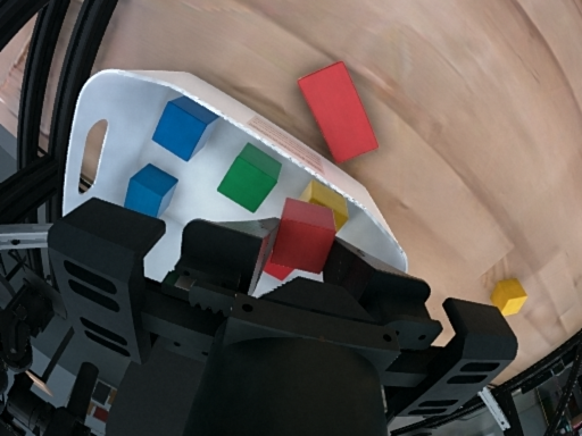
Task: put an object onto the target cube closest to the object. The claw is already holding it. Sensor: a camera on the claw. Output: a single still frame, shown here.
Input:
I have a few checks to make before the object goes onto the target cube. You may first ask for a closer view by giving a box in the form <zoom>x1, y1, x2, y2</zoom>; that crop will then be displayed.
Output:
<zoom>240, 150, 390, 300</zoom>
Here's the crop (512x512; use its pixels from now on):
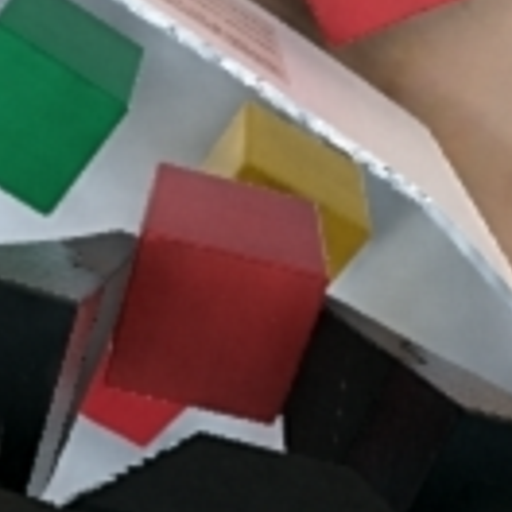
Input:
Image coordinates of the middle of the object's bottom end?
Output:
(217, 250)
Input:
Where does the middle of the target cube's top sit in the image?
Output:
(269, 254)
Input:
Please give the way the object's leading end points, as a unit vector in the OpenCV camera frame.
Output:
[0.06, -0.44, 0.90]
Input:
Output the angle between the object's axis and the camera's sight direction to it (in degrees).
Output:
27°
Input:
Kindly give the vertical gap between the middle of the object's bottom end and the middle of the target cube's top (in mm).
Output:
9.0 mm
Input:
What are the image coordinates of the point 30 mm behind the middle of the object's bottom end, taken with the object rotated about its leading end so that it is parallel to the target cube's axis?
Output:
(208, 355)
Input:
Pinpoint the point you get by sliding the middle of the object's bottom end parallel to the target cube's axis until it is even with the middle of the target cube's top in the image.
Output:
(219, 224)
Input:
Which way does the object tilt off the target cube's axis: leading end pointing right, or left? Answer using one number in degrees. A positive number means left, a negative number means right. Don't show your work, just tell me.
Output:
1
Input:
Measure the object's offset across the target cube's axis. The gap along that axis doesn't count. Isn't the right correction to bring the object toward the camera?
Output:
No
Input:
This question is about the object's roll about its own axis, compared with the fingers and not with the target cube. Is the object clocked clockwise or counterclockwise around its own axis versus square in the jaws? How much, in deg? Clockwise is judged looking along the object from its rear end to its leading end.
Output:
Counterclockwise, 2°
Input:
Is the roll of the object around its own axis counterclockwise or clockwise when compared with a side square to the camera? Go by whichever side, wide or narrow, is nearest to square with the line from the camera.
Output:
Clockwise
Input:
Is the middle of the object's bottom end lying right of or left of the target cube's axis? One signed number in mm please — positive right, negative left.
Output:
-10.0
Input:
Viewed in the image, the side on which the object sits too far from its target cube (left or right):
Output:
Left
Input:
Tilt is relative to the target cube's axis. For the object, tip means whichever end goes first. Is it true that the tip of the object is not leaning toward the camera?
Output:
Yes
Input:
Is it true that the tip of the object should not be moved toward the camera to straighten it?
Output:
No
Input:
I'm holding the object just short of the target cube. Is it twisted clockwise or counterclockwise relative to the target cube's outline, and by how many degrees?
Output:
Counterclockwise, 16 degrees.
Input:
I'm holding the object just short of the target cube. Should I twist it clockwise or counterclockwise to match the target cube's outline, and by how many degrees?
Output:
Clockwise, 16 degrees.
